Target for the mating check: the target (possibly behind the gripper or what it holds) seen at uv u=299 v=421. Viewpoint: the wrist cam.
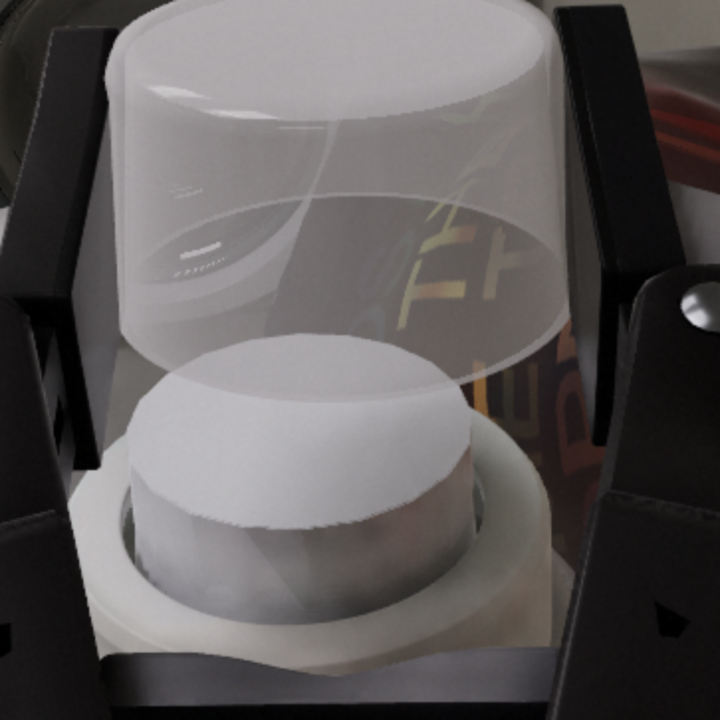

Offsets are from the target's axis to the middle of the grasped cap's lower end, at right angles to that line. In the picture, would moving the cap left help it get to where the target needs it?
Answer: Yes
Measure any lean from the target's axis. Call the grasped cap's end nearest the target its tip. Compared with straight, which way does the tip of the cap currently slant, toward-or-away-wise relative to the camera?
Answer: Toward the camera
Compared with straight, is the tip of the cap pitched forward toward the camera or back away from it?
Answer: The tip is pitched forward toward the camera.
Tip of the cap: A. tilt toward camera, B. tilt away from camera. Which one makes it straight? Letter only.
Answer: B
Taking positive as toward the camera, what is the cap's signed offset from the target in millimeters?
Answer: +21.6 mm
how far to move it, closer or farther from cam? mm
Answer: farther, 21.6 mm
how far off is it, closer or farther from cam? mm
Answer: closer, 21.6 mm
